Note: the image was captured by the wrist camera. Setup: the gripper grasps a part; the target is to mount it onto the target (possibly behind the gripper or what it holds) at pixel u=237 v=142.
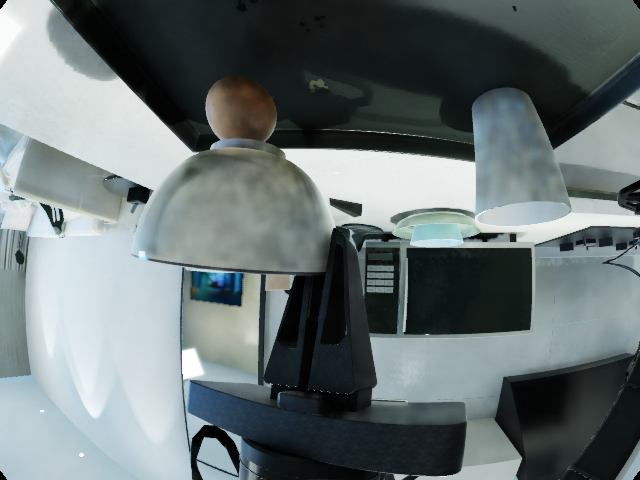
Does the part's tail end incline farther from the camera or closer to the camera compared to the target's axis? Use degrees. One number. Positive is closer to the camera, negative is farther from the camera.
-6
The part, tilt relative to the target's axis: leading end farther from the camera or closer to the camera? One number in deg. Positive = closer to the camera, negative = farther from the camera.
+6
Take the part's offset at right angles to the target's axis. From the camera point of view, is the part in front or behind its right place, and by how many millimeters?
In front, 6.9 mm
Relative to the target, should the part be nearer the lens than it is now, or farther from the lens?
Farther
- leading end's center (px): [248, 153]
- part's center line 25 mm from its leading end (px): [242, 194]
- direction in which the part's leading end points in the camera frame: [0.08, -1.00, 0.05]
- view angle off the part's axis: 70°
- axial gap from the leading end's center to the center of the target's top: 10.0 mm
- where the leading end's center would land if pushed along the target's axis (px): [250, 139]
